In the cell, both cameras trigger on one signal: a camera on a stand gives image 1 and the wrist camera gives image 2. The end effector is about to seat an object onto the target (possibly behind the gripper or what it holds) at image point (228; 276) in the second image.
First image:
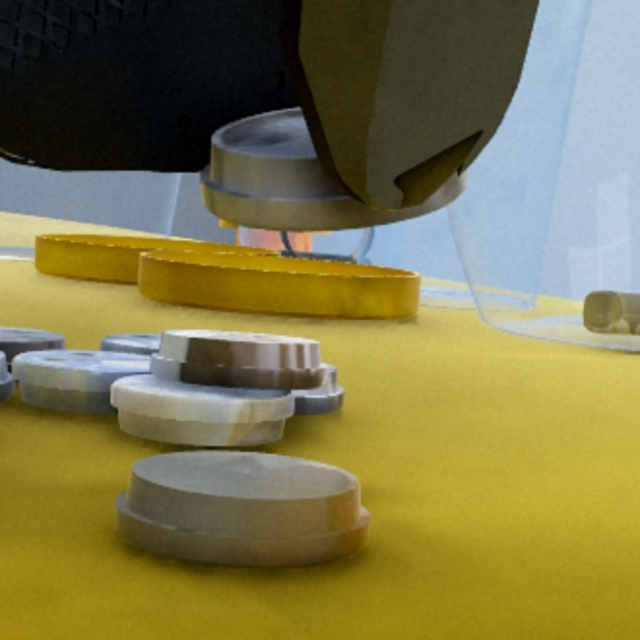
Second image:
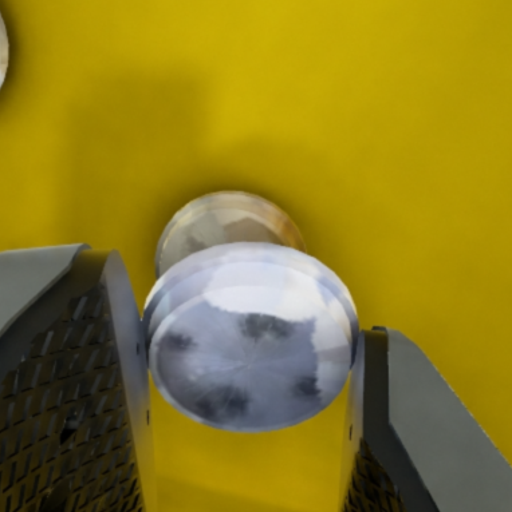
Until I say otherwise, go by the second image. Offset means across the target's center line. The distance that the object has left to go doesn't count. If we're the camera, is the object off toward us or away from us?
toward us
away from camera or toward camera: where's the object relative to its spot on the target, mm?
toward camera, 5.6 mm
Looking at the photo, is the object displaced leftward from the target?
No
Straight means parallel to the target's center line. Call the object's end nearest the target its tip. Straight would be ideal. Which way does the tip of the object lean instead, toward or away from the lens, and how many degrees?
Toward the lens, 16°
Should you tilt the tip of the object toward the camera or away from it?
away
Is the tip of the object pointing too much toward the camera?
Yes
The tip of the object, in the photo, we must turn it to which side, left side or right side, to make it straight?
right
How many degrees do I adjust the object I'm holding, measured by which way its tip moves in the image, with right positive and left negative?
7°
